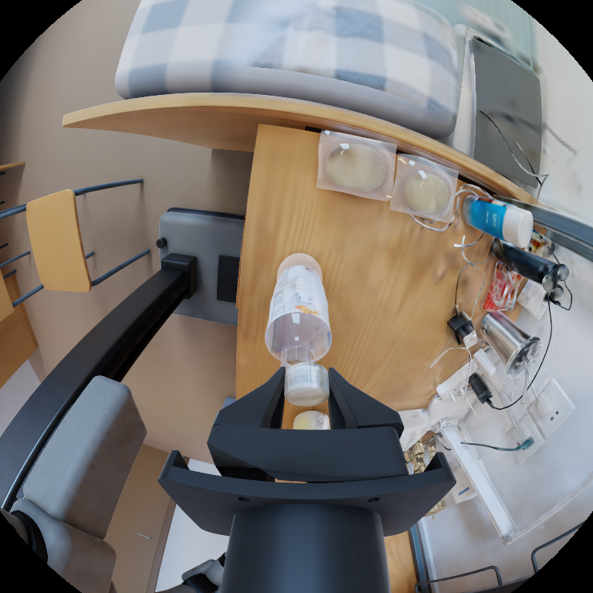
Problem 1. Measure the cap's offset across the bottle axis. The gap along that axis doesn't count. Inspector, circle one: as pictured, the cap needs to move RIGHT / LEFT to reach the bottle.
Left

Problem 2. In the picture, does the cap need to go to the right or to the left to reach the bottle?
It needs to go to the left.

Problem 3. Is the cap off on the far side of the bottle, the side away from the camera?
No

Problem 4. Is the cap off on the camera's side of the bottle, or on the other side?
the camera's side

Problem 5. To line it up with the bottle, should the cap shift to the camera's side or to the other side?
the other side

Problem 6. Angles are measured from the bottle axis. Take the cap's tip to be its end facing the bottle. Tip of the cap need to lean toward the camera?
No

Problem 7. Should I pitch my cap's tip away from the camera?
Yes.
